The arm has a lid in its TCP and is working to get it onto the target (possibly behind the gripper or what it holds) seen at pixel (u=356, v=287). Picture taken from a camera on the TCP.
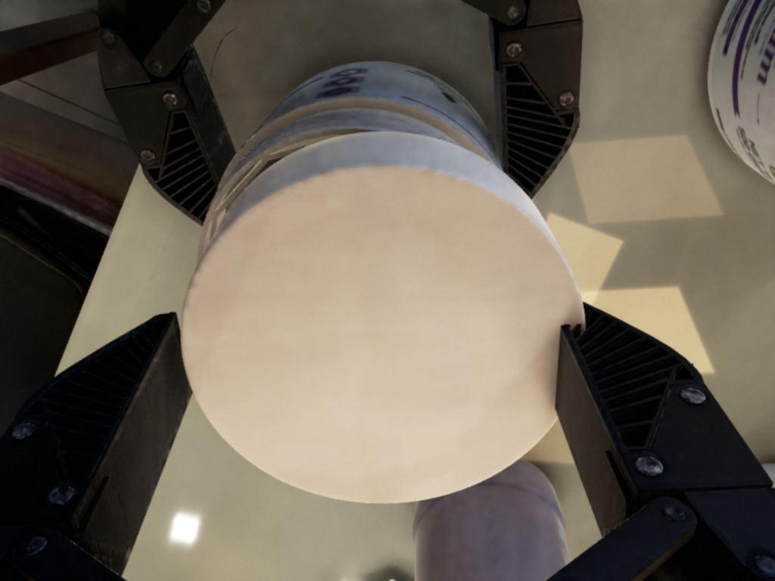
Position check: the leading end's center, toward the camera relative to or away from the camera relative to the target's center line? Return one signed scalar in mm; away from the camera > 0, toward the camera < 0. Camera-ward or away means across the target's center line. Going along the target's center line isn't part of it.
0.2
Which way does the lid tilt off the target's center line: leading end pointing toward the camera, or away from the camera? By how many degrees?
1 degree away
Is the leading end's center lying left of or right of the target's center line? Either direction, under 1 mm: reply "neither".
Right
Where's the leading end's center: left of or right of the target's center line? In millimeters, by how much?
8.7 mm right
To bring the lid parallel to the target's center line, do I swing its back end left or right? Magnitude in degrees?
4 degrees left
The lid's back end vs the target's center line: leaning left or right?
Right
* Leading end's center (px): (383, 306)
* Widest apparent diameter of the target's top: 322 px
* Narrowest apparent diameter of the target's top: 279 px
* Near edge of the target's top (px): (380, 130)
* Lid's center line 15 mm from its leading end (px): (383, 334)
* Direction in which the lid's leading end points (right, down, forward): [-0.01, -0.48, 0.88]
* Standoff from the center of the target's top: 8.4 mm
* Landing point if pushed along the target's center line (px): (384, 292)
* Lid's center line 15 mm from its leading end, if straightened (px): (379, 334)
